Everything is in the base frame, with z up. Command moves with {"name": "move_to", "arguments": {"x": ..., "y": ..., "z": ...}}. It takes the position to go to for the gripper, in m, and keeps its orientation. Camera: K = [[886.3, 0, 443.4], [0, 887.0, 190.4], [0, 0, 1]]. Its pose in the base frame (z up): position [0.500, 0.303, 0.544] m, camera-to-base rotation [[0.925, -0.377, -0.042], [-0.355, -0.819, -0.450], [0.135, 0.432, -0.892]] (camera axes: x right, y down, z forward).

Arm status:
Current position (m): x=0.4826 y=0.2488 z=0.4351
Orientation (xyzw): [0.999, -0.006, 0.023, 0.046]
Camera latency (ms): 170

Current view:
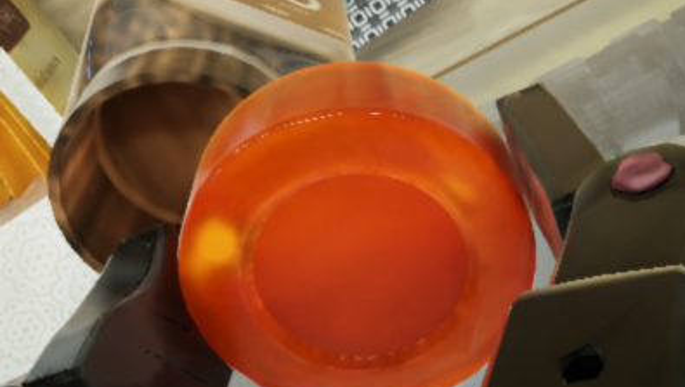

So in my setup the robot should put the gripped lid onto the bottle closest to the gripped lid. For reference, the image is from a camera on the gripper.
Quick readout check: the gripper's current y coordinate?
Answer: 0.2488 m
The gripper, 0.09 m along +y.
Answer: {"name": "move_to", "arguments": {"x": 0.4826, "y": 0.3388, "z": 0.4351}}
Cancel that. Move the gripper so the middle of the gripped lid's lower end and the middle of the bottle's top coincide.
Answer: {"name": "move_to", "arguments": {"x": 0.4595, "y": 0.2574, "z": 0.4250}}
